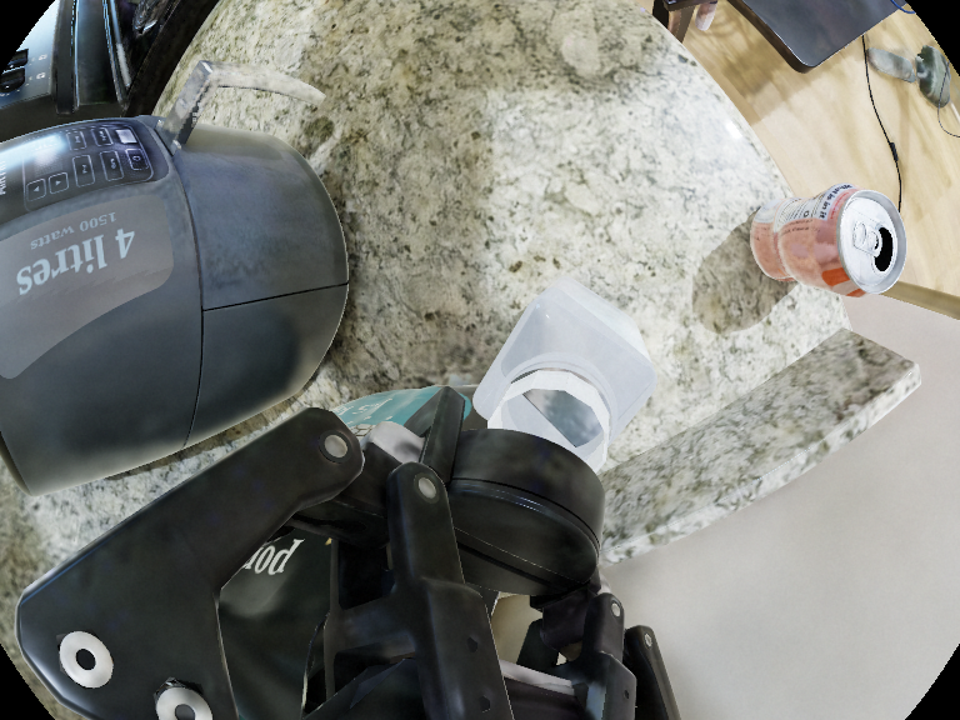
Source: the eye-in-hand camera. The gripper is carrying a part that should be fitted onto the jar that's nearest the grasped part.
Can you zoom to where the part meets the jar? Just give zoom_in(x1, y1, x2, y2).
zoom_in(370, 320, 720, 670)
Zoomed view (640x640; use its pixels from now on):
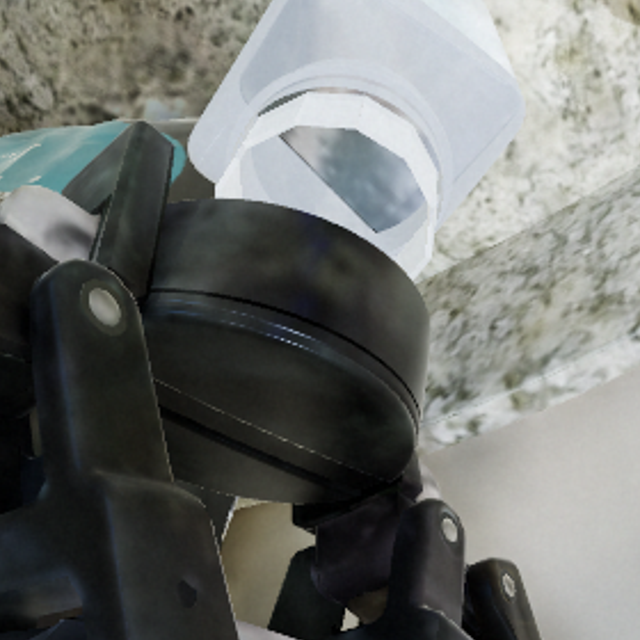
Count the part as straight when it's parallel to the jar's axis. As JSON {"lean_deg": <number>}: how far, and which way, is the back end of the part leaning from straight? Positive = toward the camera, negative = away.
{"lean_deg": -15.7}
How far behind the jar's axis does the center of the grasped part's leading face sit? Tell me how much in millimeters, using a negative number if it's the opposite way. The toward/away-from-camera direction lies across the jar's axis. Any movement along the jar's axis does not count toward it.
-3
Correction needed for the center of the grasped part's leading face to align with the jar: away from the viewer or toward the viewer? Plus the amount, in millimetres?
away, 3 mm
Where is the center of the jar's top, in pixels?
(323, 224)
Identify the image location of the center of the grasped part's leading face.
(260, 318)
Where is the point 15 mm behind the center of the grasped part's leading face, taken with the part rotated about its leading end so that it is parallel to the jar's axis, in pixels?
(234, 380)
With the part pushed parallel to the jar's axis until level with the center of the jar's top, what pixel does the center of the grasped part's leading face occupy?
(303, 204)
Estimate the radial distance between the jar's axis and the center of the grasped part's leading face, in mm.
6 mm
